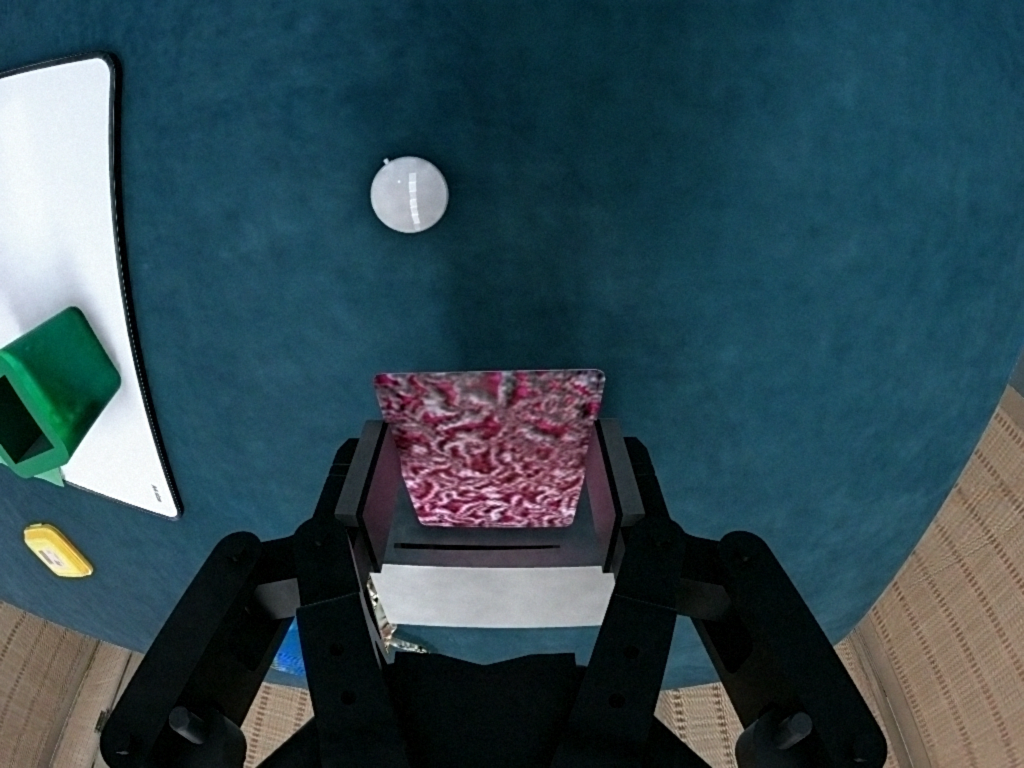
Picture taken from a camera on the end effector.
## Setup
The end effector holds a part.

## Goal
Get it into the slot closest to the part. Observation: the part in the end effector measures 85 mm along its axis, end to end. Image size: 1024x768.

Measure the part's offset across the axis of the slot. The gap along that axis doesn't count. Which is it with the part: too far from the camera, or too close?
Too far from the camera, 5.7 mm.
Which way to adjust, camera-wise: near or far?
Near.
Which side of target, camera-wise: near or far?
Far.
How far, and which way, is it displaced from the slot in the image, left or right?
7.9 mm right
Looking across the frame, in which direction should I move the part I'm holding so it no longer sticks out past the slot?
To the left.
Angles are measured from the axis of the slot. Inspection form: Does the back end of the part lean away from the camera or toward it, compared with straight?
The back end leans 15° toward the camera.
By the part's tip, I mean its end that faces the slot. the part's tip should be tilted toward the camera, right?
yes
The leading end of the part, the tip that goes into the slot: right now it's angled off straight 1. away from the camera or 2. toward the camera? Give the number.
1
